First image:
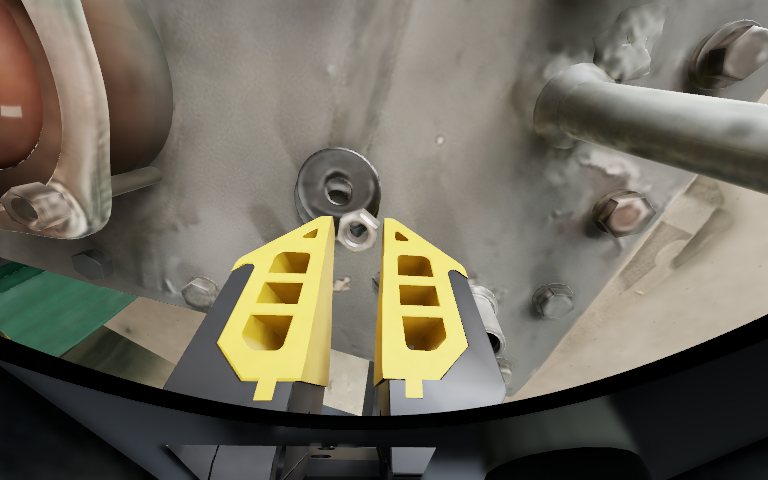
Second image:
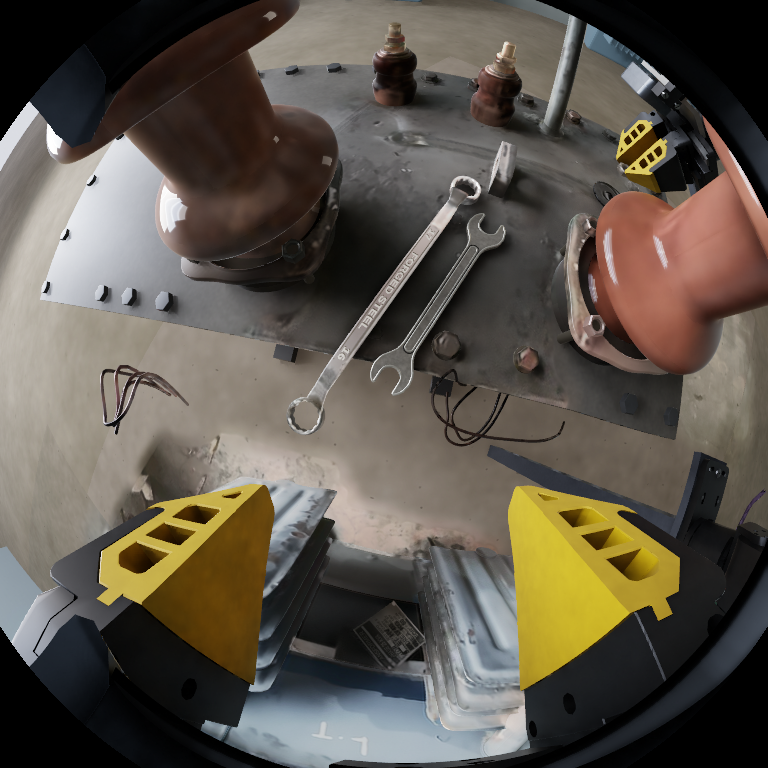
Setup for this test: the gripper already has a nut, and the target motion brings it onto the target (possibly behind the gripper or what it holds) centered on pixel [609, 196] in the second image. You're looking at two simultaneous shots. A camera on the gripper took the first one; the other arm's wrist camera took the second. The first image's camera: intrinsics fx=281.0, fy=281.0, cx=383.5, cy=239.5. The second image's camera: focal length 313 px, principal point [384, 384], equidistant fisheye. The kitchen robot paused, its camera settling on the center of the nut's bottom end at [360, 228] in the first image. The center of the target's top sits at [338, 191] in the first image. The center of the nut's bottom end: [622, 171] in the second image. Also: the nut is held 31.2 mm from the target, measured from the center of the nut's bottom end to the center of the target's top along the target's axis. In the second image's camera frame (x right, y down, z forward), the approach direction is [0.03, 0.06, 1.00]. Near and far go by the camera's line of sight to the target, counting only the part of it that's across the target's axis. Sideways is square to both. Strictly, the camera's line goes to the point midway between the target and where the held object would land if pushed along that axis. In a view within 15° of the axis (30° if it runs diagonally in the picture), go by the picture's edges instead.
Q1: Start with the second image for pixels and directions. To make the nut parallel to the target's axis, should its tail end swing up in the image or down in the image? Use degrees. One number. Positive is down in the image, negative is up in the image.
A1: 2

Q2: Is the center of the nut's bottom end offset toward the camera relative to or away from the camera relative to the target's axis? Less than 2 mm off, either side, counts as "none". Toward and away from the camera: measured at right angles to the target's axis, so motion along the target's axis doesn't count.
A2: away

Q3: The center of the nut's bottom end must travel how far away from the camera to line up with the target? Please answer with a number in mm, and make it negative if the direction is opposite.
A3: -14.3

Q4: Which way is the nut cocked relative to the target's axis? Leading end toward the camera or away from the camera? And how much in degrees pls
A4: 5° away

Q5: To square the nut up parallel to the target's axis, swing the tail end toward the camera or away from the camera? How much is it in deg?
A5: 5° away

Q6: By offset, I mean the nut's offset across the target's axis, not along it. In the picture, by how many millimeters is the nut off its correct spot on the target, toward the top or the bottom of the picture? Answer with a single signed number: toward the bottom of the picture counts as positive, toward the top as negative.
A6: -8.5 mm
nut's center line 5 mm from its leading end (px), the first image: [358, 232]
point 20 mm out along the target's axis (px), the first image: [329, 204]
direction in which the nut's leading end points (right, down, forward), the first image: [0.09, -0.36, 0.93]
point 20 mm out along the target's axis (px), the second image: [618, 187]
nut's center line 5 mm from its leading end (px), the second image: [624, 169]
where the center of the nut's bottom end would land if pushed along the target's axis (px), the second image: [608, 186]
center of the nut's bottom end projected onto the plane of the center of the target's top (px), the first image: [369, 203]
